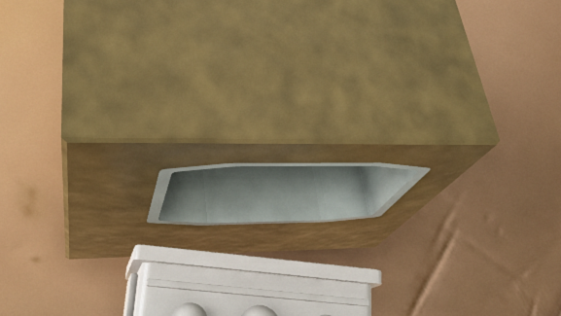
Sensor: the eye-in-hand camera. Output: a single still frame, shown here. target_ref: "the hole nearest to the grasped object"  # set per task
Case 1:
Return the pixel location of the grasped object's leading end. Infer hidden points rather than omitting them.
(249, 267)
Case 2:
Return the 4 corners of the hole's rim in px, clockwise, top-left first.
(173, 166), (424, 165), (368, 218), (156, 224)
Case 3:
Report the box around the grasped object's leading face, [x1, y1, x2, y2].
[126, 243, 383, 287]
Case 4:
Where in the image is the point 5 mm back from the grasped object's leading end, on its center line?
(247, 295)
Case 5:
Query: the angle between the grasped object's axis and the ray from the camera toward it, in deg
79°
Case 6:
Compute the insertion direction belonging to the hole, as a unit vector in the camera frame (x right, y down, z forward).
[-0.12, -0.89, 0.45]
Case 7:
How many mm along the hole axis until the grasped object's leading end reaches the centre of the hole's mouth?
11.0 mm
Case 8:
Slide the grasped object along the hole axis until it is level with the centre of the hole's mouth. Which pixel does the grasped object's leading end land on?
(243, 211)
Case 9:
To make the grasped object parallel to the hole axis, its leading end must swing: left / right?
left
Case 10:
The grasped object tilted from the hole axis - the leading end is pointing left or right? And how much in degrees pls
right, 10°
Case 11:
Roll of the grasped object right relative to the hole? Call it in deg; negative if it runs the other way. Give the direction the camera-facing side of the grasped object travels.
0
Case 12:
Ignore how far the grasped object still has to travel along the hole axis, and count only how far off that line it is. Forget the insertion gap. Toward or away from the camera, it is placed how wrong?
Too far away from the camera
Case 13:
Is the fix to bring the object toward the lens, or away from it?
Toward the lens, 5.1 mm.
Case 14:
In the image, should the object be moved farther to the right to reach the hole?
Yes
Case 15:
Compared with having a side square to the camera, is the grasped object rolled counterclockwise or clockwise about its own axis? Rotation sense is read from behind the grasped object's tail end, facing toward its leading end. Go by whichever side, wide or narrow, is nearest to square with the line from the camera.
clockwise
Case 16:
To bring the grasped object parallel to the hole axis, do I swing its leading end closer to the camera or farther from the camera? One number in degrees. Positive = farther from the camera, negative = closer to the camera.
+5
